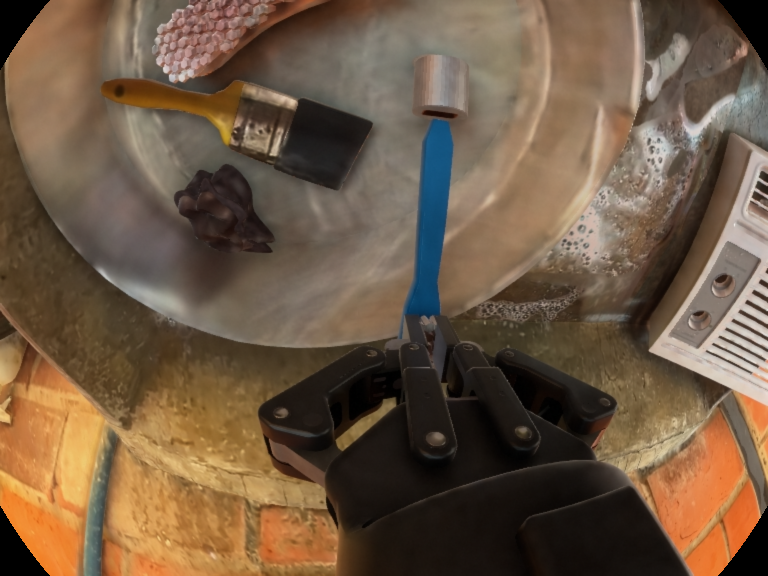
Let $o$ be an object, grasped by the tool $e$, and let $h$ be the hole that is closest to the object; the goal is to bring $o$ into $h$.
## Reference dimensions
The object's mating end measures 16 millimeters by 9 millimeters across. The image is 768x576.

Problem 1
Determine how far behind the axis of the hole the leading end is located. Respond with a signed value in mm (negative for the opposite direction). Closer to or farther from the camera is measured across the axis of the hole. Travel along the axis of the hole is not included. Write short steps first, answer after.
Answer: Leading end at x=439, y=120, hole at x=439, y=114
Gap along the axis ≈ 4.6 mm
Pushed straight in, it lands at x=439, y=112
Its miss has a component of 1.7 px toward the viewer
Scale that way ≈ 0.5 px/mm
Offset = 1.7 / 0.5 = 3.4 mm
=> -3.4

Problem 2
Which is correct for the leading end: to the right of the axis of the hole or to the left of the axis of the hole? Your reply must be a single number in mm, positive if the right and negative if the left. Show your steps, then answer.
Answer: Leading end at x=439, y=120, hole at x=439, y=114
Gap along the axis ≈ 4.6 mm
Pushed straight in, it lands at x=439, y=112
Its miss has a component of 0.0 px to the right
Scale that way ≈ 1.87 px/mm
Offset = 0.0 / 1.87 = 0.0 mm
=> 0.0

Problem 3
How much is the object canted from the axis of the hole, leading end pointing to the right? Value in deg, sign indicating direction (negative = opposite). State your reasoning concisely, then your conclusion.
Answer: Leading end at x=439, y=120
50 mm back along its center line: x=432, y=211
If it were straight, that would be at x=432, y=211
The difference has a component of 0.1 px to the left
At about 1.88 px/mm, that's 0.1 / 1.88 = 0.1 mm
Its rear end leans asin(0.1 / 50) = 0° that way
=> 0

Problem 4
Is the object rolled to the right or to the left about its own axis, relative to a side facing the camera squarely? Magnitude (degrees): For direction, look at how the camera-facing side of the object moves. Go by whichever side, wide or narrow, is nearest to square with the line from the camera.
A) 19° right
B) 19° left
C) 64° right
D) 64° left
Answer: A
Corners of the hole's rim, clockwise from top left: x=425, y=109, x=458, y=114, x=453, y=118, x=422, y=114
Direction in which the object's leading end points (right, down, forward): [0.06, -0.95, -0.32]
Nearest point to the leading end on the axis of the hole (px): x=439, y=122
